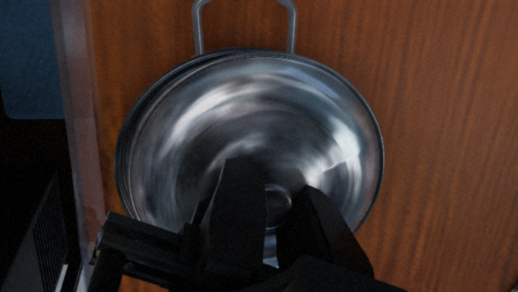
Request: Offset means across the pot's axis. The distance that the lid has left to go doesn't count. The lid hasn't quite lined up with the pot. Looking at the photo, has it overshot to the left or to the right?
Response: It has overshot to the right.
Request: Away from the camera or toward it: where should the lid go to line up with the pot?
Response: Away from it
